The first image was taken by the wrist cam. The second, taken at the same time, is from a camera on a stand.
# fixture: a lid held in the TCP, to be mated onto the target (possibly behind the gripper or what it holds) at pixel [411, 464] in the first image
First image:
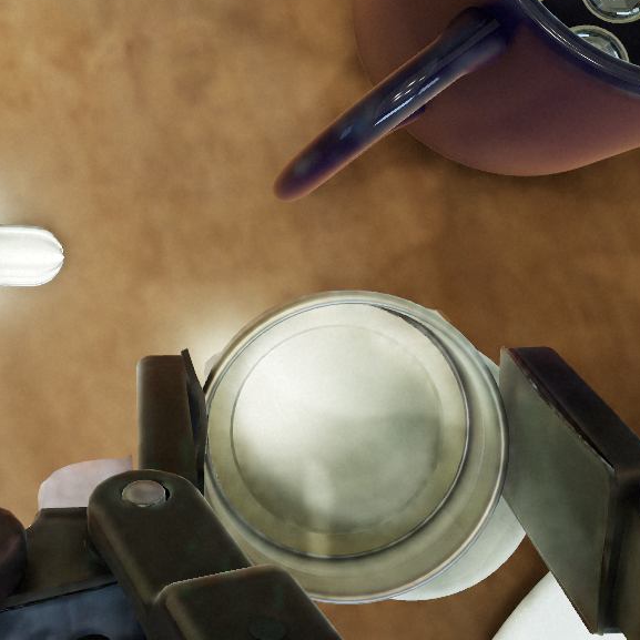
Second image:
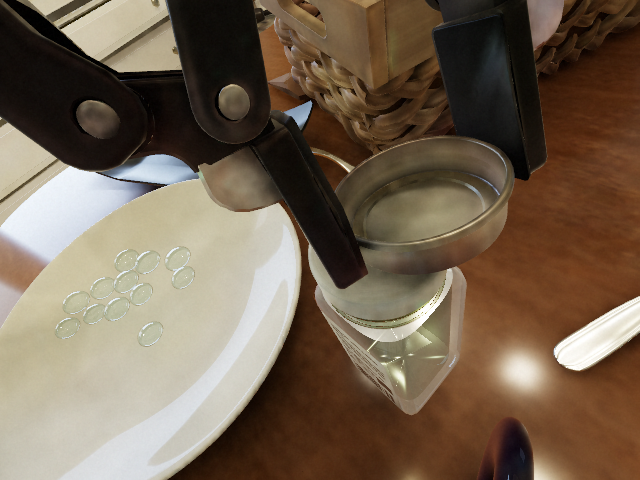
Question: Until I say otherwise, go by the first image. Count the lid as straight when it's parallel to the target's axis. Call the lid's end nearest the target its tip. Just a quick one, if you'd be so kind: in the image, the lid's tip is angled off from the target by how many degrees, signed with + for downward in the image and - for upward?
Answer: -11°
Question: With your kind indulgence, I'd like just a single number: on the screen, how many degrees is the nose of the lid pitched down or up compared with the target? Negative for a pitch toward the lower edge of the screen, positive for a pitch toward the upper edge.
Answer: +11°
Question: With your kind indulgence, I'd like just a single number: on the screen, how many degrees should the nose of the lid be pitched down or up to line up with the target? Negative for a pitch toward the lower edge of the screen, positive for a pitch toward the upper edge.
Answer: -11°
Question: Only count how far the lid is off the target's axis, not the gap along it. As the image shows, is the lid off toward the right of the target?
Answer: No
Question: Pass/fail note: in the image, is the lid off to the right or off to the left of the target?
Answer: Off to the left
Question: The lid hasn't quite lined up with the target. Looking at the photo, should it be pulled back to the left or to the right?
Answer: It should be pulled back to the right.
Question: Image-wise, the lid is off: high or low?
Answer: High
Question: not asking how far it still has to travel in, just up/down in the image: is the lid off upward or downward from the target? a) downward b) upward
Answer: b
